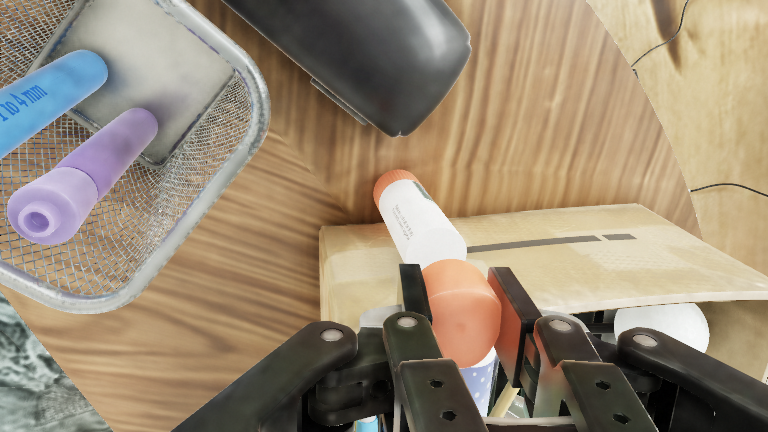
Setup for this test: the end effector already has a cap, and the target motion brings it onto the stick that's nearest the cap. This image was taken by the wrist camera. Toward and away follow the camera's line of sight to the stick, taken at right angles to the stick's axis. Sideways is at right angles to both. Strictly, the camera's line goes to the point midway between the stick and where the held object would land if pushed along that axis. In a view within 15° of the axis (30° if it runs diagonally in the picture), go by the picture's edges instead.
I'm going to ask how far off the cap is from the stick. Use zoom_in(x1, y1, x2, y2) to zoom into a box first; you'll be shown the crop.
zoom_in(350, 180, 570, 400)
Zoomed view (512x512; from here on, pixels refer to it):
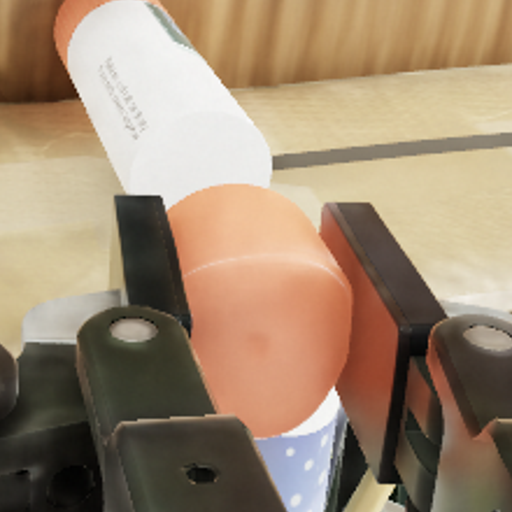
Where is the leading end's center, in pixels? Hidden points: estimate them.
(232, 271)
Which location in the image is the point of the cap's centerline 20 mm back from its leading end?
(252, 329)
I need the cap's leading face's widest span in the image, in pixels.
187 px
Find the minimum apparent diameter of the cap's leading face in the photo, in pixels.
173 px
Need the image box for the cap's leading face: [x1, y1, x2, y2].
[139, 182, 324, 356]
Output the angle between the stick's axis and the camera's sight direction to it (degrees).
32°
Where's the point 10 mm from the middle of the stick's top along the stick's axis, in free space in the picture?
(217, 204)
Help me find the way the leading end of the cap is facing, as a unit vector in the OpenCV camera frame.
[-0.01, -0.23, 0.97]
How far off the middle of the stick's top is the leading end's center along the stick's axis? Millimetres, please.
33 mm
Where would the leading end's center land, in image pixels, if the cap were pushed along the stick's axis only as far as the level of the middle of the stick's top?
(174, 171)
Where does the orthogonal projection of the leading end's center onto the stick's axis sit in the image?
(262, 278)
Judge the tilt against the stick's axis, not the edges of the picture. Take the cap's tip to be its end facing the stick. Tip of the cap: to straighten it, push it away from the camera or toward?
Toward
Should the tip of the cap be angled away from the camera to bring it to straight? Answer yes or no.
no
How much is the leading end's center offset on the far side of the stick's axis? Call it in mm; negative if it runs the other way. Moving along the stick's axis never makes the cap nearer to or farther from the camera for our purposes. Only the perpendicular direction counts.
-4
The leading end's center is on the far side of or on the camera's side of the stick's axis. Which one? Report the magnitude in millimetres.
camera's side, 4 mm
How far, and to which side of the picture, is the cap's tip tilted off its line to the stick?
4° to the right
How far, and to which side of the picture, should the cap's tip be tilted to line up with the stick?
4° to the left
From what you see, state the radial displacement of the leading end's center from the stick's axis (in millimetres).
5 mm
